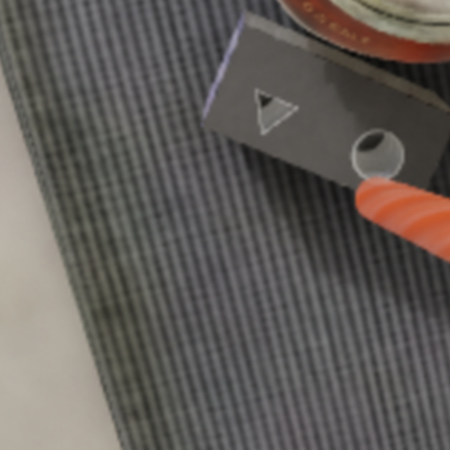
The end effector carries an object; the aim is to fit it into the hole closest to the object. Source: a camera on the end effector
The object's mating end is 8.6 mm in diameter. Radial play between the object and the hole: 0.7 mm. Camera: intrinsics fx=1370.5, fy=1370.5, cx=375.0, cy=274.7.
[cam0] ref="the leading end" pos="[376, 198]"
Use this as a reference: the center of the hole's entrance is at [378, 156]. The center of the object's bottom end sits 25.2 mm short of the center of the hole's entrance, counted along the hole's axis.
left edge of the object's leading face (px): [354, 199]
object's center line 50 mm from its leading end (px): [428, 220]
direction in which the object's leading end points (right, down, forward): [-0.16, -0.12, 0.98]

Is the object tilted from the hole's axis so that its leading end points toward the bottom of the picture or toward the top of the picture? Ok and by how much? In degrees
down, 8°

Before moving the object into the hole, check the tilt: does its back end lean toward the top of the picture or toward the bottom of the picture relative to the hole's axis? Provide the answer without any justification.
up

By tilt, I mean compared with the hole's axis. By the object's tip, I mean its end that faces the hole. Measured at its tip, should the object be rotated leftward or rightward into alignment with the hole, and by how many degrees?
Rightward, 4°

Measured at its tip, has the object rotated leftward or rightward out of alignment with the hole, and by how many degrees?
Leftward, 4°

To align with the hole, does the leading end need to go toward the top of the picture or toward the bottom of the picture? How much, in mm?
up, 4.0 mm

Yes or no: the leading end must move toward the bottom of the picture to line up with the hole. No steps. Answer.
no

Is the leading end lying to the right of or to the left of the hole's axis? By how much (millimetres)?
left, 2.7 mm

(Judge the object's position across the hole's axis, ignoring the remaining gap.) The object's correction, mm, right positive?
2.7 mm
